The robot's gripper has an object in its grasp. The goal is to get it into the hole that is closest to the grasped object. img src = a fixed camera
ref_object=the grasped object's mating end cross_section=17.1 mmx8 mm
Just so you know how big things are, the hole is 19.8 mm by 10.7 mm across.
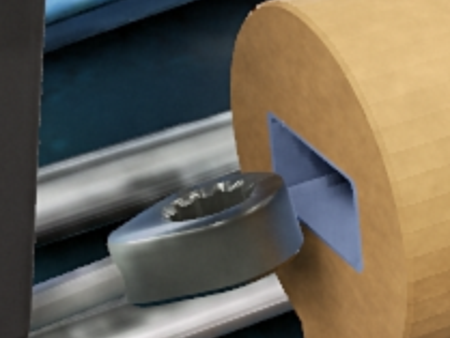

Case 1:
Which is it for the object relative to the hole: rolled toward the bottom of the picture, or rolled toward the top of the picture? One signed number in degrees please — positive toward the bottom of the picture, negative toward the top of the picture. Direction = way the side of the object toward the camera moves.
-14
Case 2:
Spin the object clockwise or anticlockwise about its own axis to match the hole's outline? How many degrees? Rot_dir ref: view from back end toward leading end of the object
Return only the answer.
14° clockwise
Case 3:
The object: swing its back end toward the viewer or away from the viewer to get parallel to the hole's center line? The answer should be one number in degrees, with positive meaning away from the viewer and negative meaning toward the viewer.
-8
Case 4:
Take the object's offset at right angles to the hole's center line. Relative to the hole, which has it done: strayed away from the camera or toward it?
away
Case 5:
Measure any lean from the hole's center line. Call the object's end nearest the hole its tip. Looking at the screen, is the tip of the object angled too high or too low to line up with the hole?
Too high
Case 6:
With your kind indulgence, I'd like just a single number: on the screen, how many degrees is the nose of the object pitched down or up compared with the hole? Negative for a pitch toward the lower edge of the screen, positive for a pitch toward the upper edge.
+4°
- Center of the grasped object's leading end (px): (291, 206)
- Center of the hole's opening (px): (314, 191)
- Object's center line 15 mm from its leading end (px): (165, 255)
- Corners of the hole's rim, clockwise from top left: (270, 114), (352, 182), (359, 270), (278, 198)
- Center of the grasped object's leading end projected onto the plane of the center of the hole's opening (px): (309, 200)
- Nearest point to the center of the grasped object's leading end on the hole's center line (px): (295, 197)
